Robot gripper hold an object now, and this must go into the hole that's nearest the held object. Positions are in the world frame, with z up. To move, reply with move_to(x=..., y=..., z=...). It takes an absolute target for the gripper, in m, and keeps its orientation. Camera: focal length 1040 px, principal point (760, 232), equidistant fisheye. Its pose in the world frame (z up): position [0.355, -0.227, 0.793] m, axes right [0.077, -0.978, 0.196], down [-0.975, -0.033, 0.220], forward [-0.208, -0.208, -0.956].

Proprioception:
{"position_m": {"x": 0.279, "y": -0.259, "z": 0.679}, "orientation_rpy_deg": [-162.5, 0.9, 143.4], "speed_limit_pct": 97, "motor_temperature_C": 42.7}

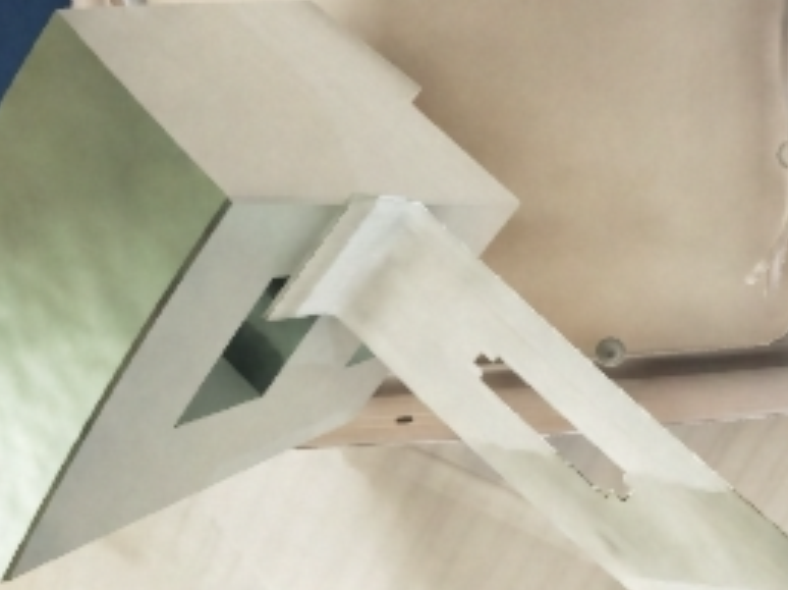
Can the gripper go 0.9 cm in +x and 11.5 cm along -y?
move_to(x=0.288, y=-0.374, z=0.679)
